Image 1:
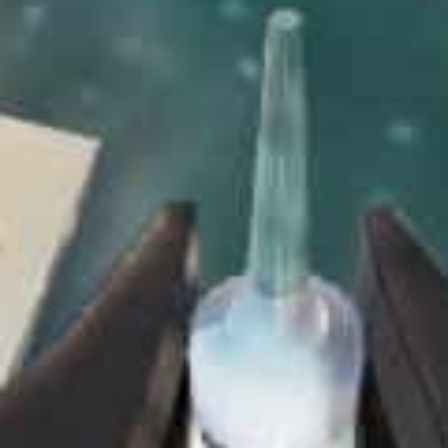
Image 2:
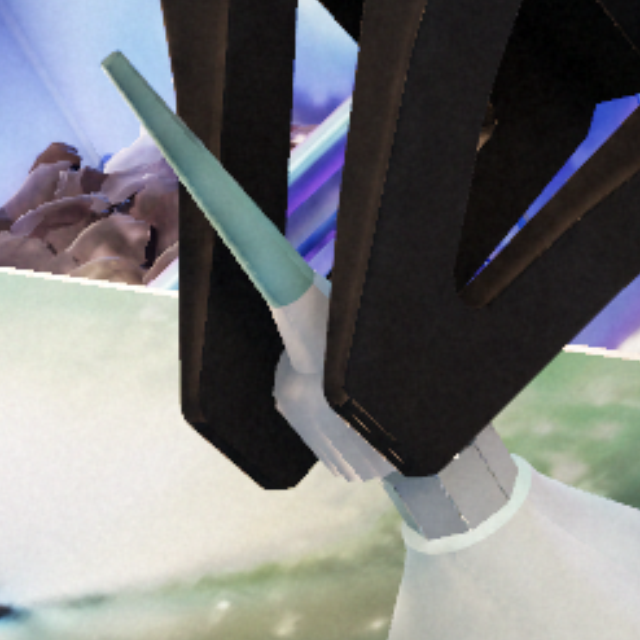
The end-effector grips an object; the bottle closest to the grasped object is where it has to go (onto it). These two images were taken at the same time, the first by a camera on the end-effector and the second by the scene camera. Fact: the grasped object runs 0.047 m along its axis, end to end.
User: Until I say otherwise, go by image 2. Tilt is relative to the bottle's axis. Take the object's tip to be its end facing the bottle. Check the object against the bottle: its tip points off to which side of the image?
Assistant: Right
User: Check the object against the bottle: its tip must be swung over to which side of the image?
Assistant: Left
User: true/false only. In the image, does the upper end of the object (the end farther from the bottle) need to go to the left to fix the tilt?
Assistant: false
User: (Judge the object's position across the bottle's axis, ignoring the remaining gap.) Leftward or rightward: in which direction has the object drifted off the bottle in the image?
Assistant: Leftward
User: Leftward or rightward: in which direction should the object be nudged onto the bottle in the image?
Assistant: Rightward
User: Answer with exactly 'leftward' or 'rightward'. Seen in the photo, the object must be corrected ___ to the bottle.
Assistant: rightward
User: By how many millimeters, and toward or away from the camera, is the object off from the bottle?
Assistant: 1 mm away from the camera.
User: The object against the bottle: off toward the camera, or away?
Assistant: away
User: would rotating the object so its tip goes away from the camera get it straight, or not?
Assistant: no
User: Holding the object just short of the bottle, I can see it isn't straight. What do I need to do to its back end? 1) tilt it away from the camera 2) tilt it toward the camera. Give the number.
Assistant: 1
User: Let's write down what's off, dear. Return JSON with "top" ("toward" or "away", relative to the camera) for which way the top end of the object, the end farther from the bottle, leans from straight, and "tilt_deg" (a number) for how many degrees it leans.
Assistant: {"top": "toward", "tilt_deg": 4}
